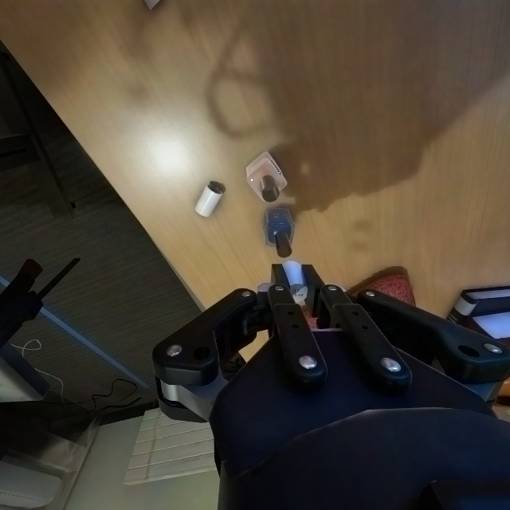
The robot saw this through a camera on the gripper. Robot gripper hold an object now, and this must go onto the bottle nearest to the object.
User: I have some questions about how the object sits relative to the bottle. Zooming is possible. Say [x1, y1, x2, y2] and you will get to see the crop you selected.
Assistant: [230, 230, 330, 330]
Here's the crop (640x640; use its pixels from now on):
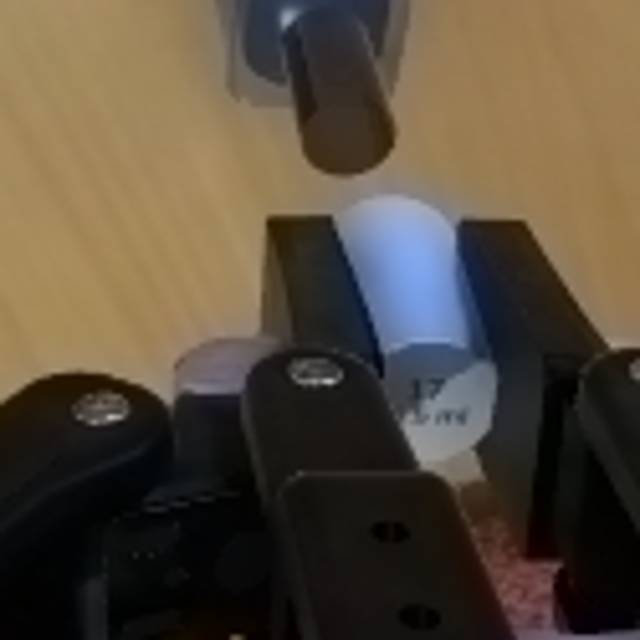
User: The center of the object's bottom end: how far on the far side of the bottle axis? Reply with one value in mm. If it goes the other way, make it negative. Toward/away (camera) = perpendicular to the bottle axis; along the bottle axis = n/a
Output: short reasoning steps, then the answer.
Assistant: Leading end at [384, 257], bottle at [349, 137]
Gap along the axis ≈ 28.2 mm
Pushed straight on, it lands at [348, 127]
Its miss has a component of 10.4 px nearer to the camera
Scale that way ≈ 6.06 px/mm
Offset = 10.4 / 6.06 = 1.7 mm
Answer: -1.7
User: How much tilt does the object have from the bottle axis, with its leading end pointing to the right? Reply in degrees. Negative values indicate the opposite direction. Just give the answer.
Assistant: 1
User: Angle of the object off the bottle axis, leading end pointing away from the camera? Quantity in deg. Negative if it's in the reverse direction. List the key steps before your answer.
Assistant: If it were straight, the object would be seen about 40° from end-on
It's seen about 35° from end-on
Its rear end leans 40 - 35 = 5° nearer to the camera, so its leading end points further from the camera
Answer: 5
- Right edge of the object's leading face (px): [455, 238]
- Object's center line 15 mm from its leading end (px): [404, 332]
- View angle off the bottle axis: 35 degrees
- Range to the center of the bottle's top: 20.2 cm
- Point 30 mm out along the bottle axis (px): [387, 277]
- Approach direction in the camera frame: [-0.05, -0.57, 0.82]
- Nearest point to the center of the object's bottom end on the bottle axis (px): [385, 268]
